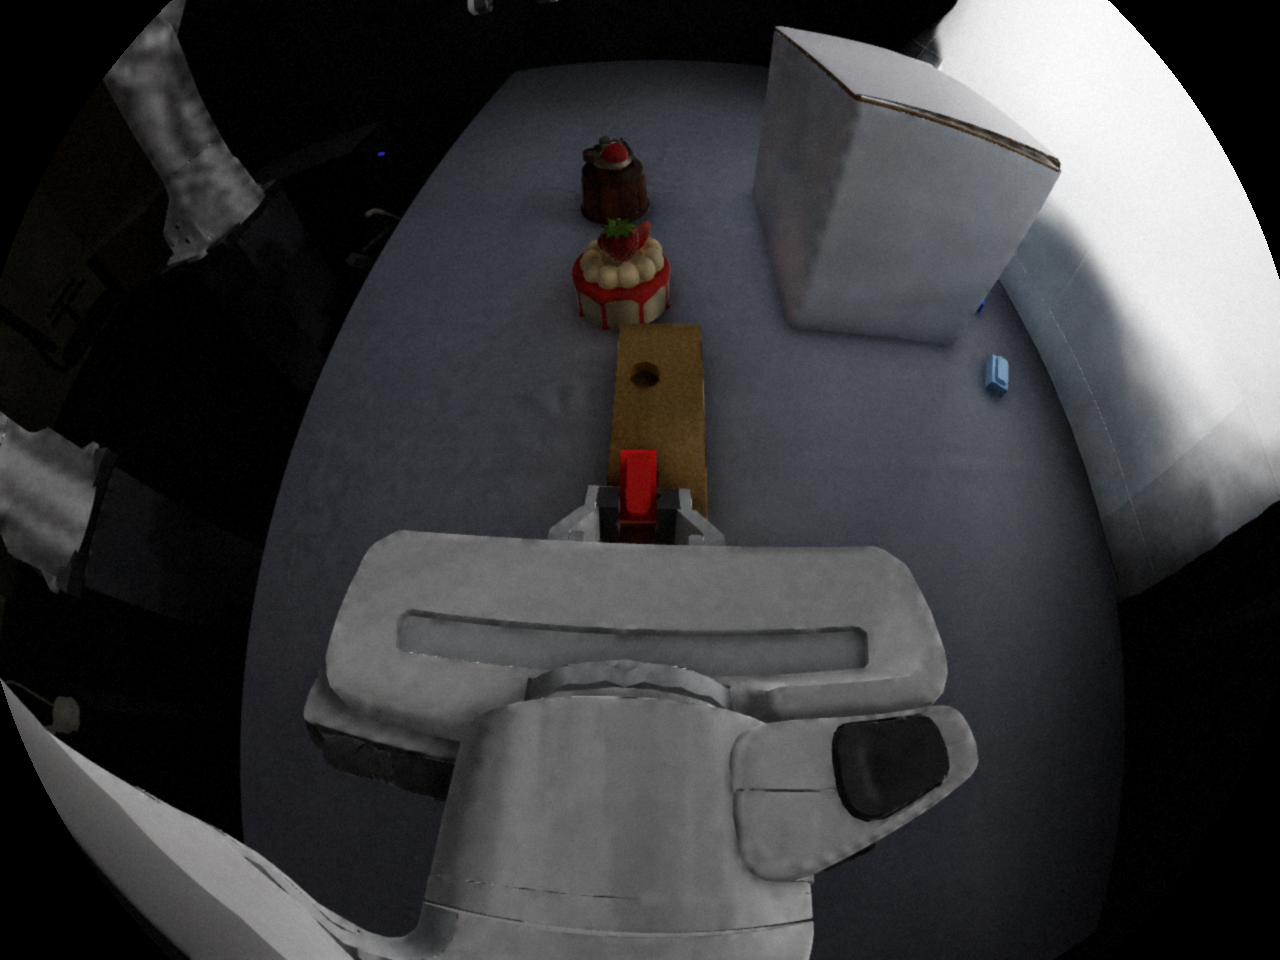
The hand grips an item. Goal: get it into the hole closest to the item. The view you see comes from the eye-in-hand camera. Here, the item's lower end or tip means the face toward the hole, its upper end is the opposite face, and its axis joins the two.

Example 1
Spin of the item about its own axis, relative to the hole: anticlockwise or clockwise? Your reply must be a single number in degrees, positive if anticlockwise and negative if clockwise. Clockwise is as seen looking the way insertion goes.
+2

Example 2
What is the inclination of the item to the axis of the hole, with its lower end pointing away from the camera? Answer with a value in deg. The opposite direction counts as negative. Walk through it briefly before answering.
Lower end at [638, 489]
10 mm back along its center line: [638, 484]
If it were straight, that would be at [637, 479]
The difference has a component of 4.6 px nearer to the camera
At about 2.09 px/mm, that's 4.6 / 2.09 = 2.2 mm
Its upper end leans asin(2.2 / 10) = 13° that way, so its lower end points further from the camera
Answer: +13

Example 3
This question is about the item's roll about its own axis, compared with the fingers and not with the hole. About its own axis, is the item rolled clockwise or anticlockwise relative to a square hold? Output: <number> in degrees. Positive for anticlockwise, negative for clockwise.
+2

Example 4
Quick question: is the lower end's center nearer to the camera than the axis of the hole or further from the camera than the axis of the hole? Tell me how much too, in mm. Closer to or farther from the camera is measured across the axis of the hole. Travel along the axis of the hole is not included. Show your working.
Lower end at [638, 489], hole at [639, 494]
Gap along the axis ≈ 7.1 mm
Pushed straight in, it lands at [639, 495]
Its miss has a component of 0.8 px nearer to the camera
Scale that way ≈ 1.96 px/mm
Offset = 0.8 / 1.96 = 0.4 mm
Answer: 0.4 mm nearer

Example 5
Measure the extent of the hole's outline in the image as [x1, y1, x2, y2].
[618, 462, 658, 528]

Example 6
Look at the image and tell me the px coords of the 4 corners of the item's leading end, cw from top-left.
[621, 455], [656, 455], [656, 523], [620, 523]

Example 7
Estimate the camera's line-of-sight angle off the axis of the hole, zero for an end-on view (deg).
23

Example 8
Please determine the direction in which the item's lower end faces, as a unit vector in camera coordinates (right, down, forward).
[0.01, 0.20, 0.98]

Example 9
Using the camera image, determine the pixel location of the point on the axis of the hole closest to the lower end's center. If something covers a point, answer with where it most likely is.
[638, 488]
